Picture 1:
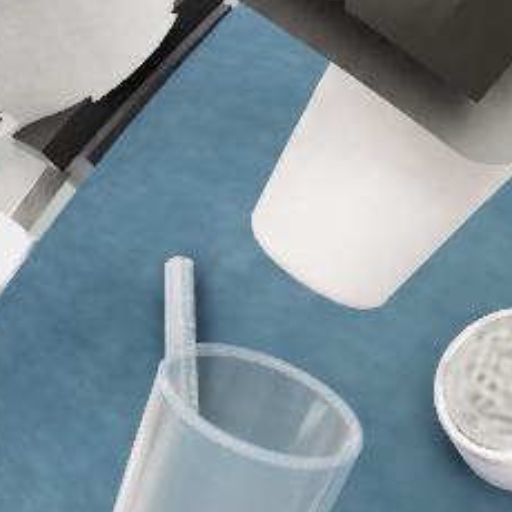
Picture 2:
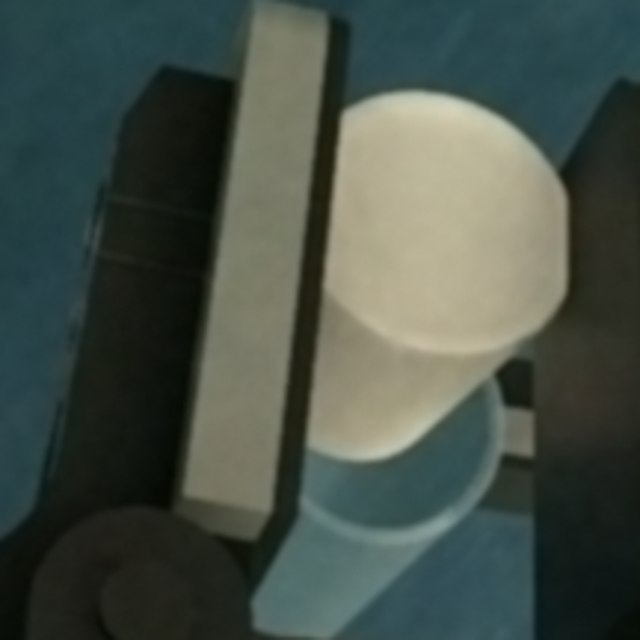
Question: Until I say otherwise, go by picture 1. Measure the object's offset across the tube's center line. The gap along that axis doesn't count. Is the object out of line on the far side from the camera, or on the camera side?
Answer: On the far side from the camera, 5.2 mm.
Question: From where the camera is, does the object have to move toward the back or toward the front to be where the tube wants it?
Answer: front
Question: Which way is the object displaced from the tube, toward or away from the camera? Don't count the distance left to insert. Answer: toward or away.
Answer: away
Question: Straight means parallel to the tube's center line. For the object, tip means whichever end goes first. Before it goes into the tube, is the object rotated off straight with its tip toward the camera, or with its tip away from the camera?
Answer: It's rotated with its tip away from the camera.
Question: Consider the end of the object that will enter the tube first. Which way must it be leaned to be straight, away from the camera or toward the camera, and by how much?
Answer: Toward the camera, 4°
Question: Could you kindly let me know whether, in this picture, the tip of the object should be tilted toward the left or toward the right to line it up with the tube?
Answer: The tip should be tilted toward the right.
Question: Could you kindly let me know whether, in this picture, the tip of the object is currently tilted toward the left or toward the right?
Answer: The tip is tilted toward the left.
